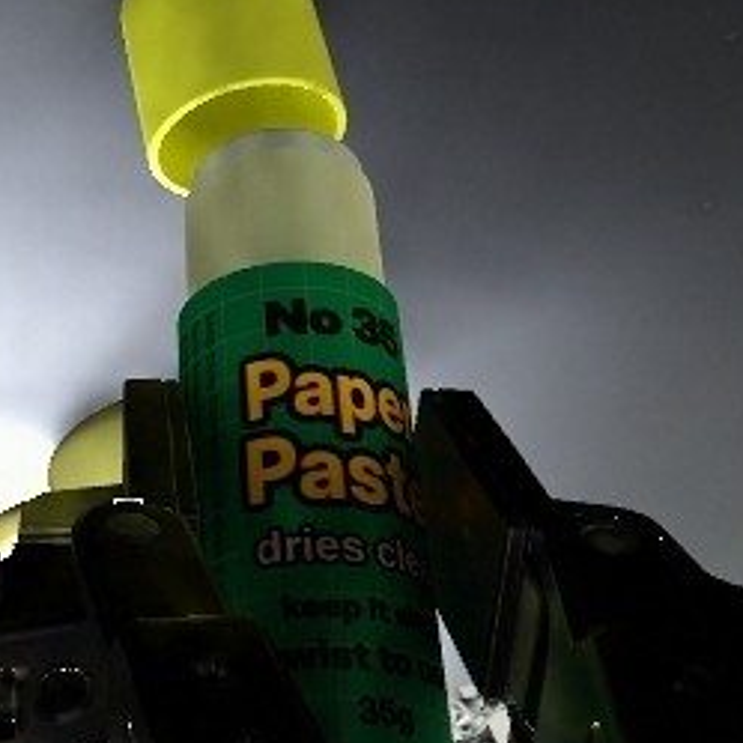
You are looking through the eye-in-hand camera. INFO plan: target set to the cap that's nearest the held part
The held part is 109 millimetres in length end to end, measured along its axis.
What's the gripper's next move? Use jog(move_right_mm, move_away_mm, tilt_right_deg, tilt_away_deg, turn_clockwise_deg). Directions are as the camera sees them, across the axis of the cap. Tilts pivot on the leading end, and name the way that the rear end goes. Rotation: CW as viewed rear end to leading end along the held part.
jog(-2.6, 2.7, 8, 6, 0)
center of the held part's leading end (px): (275, 180)
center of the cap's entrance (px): (247, 142)
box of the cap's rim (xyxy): [158, 84, 338, 194]
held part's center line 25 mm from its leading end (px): (286, 325)
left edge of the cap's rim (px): (159, 167)
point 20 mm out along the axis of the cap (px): (275, 254)
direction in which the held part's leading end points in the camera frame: [0.03, -0.86, 0.52]
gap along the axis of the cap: 9.6 mm
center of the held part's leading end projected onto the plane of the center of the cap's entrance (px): (262, 128)
